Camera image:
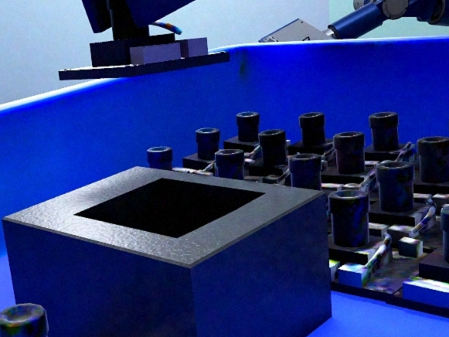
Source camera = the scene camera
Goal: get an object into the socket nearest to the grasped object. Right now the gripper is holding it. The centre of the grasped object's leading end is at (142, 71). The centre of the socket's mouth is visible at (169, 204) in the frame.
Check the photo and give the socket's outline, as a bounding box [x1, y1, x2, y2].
[72, 177, 268, 238]
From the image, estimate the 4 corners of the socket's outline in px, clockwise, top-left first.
(72, 214), (161, 177), (268, 193), (179, 238)
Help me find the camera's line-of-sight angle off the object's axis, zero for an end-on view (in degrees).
87 deg
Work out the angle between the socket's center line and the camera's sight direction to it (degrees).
72 deg
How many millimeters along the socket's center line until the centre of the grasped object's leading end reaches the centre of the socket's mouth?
36.9 mm
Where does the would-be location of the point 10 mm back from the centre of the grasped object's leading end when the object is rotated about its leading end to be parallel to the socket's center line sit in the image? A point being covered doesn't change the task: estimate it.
(138, 38)
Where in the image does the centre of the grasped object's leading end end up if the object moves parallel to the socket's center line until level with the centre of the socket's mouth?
(155, 184)
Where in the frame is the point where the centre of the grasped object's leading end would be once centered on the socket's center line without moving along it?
(155, 79)
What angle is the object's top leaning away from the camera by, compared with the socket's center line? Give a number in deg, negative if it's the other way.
4
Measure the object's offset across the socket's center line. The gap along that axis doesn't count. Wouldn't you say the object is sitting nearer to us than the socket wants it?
No
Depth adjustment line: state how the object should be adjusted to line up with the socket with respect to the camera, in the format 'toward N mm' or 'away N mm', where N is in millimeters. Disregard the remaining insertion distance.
toward 21.7 mm
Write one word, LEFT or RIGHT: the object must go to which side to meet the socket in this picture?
RIGHT
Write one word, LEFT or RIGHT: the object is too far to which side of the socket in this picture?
LEFT
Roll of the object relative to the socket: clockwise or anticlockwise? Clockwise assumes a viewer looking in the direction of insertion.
Clockwise
